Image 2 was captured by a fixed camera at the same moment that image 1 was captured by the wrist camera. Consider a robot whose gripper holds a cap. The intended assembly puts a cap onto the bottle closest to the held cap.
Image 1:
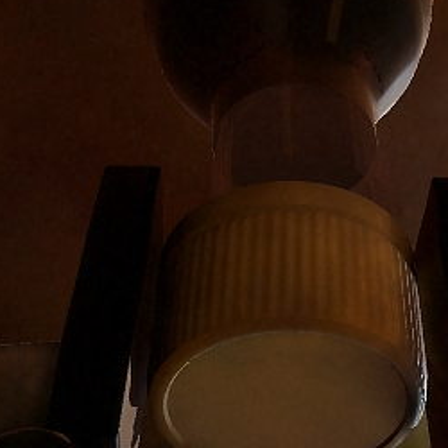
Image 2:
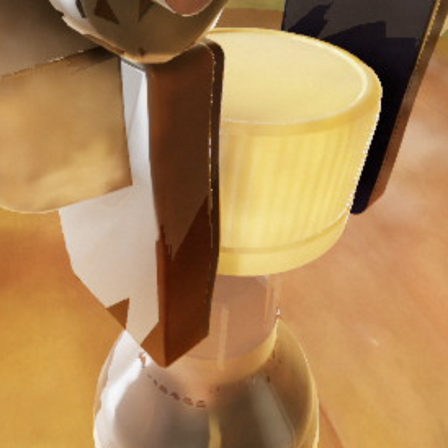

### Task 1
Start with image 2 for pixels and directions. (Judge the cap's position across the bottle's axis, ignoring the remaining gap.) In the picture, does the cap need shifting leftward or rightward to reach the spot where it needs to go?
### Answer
It needs shifting leftward.
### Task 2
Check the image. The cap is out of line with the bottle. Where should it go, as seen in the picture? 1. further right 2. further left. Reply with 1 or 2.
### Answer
2
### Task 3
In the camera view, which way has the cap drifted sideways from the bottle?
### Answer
To the right
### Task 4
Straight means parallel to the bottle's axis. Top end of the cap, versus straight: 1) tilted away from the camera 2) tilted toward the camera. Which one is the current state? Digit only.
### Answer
1
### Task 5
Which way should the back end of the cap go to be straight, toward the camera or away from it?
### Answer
Toward the camera, by 1.7°.
